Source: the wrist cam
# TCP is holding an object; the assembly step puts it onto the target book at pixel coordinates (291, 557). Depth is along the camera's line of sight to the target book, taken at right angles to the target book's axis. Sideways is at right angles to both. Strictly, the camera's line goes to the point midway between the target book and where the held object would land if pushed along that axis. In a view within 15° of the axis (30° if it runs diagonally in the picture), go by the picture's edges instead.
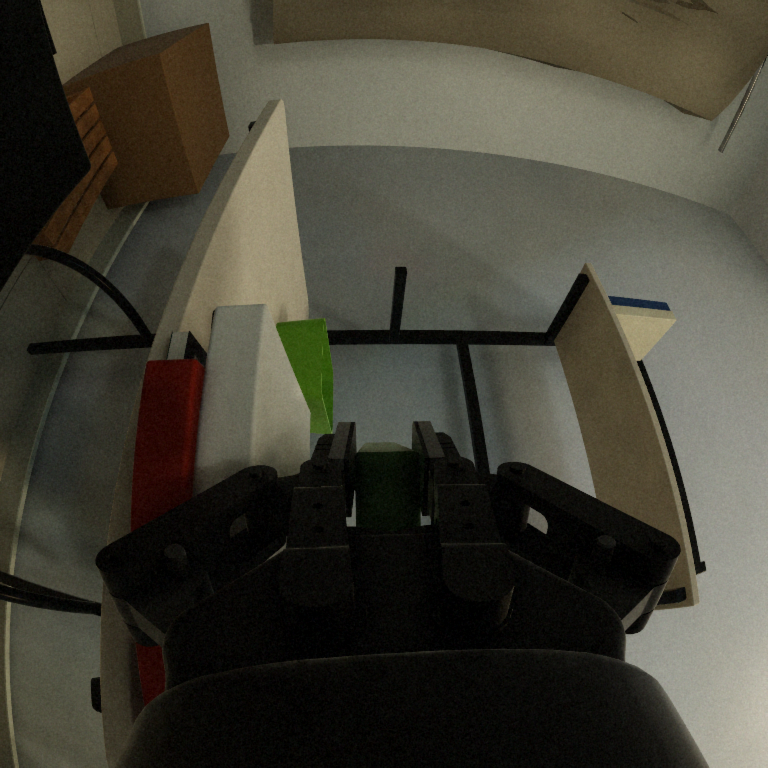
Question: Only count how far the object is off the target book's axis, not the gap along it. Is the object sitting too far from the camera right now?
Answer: Yes

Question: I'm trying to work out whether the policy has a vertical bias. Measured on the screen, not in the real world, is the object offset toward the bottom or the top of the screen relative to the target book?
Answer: Bottom

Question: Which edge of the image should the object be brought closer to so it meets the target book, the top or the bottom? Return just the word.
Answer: top
